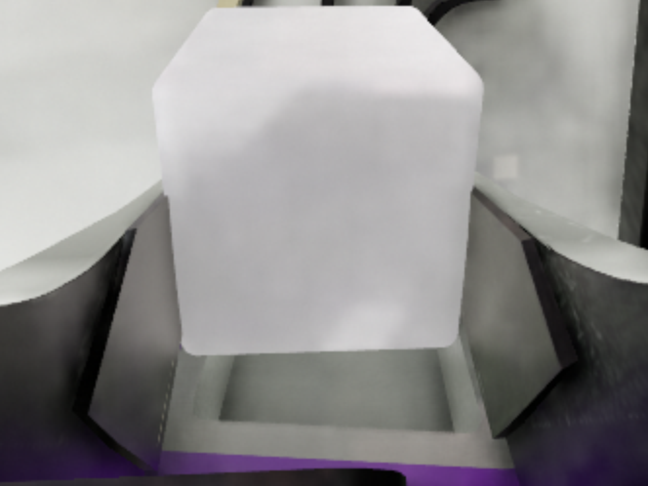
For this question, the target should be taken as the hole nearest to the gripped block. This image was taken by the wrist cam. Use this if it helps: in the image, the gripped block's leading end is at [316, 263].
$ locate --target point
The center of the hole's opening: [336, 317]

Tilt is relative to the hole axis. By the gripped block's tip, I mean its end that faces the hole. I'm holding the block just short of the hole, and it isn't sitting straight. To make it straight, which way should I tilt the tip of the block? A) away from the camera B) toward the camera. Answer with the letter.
B
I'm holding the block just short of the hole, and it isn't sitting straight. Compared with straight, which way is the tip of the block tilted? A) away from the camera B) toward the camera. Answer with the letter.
A
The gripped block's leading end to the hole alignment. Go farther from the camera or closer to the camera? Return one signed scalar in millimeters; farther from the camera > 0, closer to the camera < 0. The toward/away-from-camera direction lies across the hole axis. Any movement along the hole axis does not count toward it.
-5.7
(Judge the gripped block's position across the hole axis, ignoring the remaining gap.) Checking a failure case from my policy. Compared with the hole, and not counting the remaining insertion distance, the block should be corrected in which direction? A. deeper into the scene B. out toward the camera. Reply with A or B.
B
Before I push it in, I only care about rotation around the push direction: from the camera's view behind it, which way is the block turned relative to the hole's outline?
Counterclockwise
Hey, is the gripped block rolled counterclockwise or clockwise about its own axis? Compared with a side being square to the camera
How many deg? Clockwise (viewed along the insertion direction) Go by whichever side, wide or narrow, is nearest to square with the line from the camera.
counterclockwise, 1 degree
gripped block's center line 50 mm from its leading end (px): [316, 115]
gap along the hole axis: 14.5 mm
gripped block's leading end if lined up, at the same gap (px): [337, 276]
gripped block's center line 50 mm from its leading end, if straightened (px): [317, 111]
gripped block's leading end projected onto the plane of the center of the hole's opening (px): [316, 303]
